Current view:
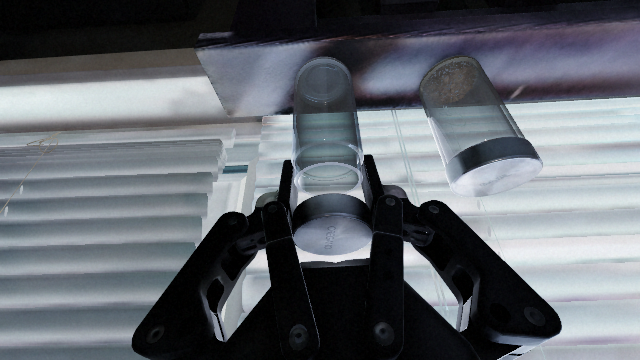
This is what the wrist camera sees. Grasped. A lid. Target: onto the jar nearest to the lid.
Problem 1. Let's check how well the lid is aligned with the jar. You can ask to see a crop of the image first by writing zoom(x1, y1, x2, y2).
zoom(280, 140, 400, 260)
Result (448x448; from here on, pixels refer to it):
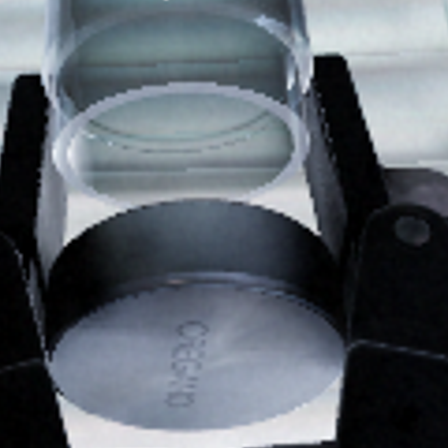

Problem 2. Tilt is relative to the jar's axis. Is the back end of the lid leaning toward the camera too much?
Yes

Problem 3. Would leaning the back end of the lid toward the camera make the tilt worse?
Yes

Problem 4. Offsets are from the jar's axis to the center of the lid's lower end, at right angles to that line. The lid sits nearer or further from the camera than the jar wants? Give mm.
Further, 13 mm.

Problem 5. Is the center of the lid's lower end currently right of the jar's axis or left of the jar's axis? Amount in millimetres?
Right, 1 mm
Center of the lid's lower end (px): (192, 287)
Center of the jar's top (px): (181, 156)
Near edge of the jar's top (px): (177, 82)
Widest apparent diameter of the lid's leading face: 292 px
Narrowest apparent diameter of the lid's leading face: 161 px
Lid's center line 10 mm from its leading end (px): (195, 345)
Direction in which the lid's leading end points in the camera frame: [-0.02, -0.74, 0.67]
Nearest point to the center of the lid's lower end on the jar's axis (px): (186, 254)
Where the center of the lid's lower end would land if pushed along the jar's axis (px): (187, 195)
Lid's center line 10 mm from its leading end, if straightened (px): (195, 351)
